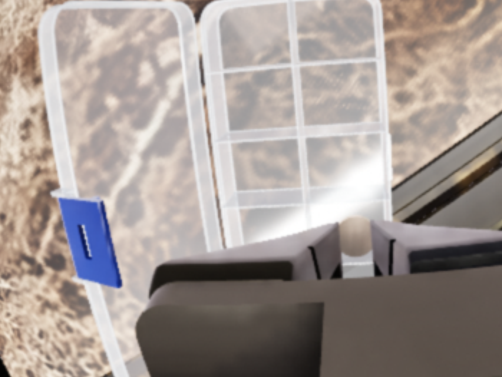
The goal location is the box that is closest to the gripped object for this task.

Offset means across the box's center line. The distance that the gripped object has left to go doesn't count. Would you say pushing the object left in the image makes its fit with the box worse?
No
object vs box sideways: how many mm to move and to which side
3.0 mm, left
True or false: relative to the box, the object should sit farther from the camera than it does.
False
